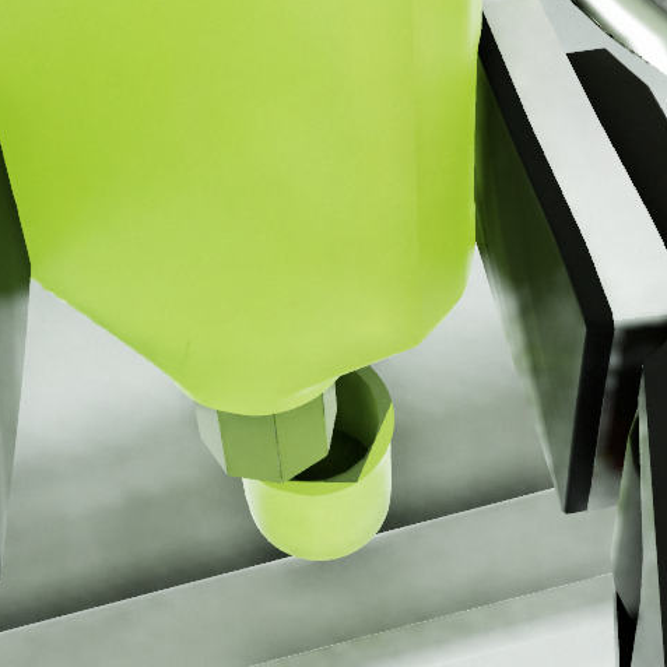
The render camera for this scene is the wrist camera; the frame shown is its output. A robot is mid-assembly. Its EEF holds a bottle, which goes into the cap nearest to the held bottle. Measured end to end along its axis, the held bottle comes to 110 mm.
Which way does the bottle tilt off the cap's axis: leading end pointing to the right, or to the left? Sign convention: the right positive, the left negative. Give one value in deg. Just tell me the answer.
-1
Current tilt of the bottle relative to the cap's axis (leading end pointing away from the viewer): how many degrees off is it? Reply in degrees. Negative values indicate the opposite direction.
-5
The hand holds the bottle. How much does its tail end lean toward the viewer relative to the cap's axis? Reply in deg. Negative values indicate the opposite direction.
-5
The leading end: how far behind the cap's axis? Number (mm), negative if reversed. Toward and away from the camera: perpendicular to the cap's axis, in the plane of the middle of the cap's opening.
-8.5
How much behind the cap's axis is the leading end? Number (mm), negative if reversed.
-8.5
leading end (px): (268, 422)
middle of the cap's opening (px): (310, 416)
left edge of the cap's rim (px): (241, 425)
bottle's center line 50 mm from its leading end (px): (221, 43)
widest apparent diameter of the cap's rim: 137 px
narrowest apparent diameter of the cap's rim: 123 px
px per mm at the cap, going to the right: 8.5
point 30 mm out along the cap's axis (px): (290, 251)
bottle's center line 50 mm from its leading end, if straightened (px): (215, 75)
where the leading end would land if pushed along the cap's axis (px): (279, 489)
